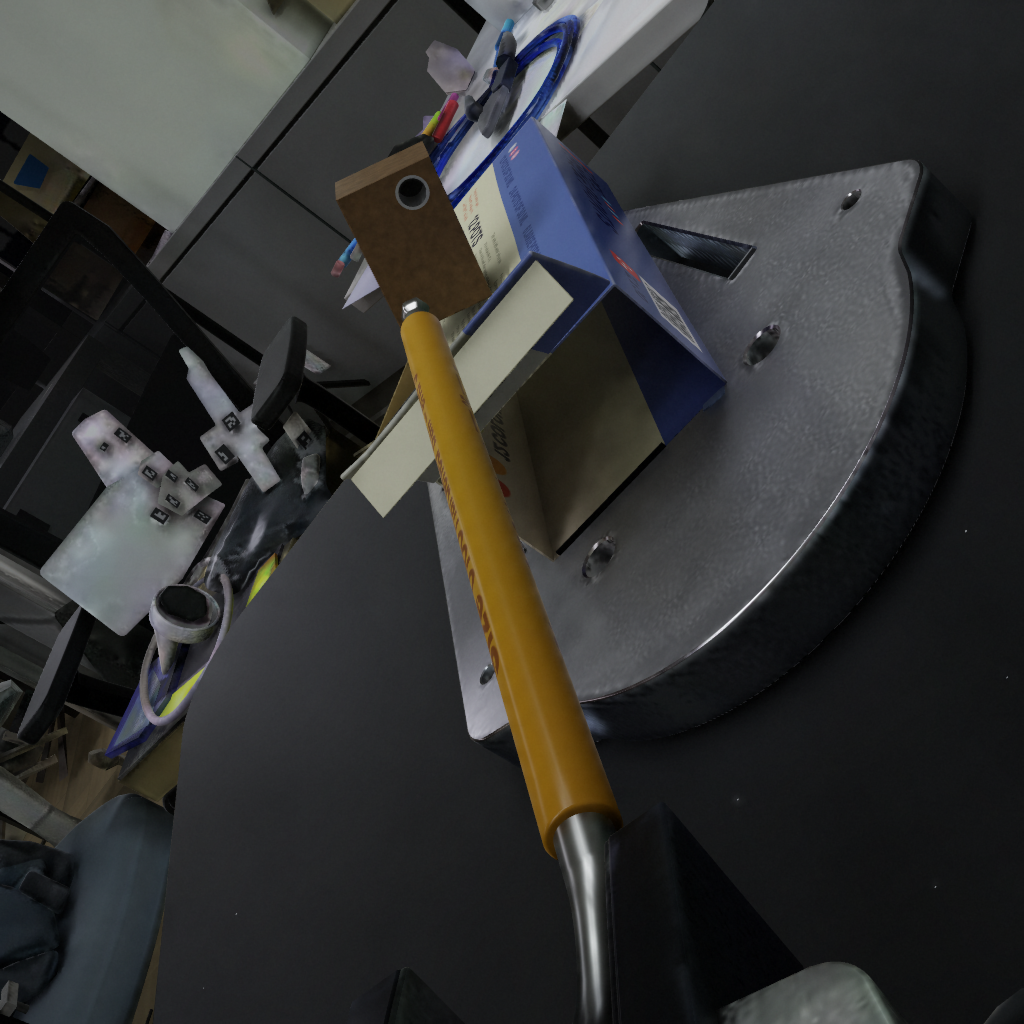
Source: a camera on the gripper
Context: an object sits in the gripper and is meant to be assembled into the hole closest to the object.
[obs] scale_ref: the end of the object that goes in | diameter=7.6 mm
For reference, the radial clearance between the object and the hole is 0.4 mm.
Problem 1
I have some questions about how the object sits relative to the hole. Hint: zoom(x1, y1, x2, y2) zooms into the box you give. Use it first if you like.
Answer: zoom(220, 20, 580, 380)
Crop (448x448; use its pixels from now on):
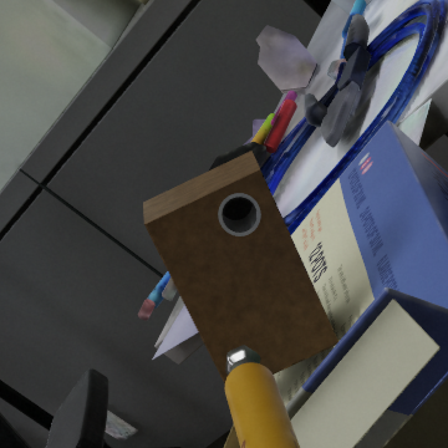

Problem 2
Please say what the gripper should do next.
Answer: Tilt the object's rear end 2° left and 4° up in the image, pivoting on its leading end. Move the object 9.1 mm right and 6.2 mm down in the image. Then slide it straight in.
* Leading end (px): (241, 359)
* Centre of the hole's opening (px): (239, 214)
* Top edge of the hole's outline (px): (238, 196)
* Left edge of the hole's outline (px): (221, 215)
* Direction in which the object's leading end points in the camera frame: [-0.18, -0.49, 0.85]
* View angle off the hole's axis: 12°
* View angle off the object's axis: 21°

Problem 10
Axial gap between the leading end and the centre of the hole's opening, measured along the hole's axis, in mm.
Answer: Unclear when looking along the axis: roughly 135 to 174 mm. A side view would help.
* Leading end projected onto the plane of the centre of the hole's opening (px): (200, 189)
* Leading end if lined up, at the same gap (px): (301, 395)
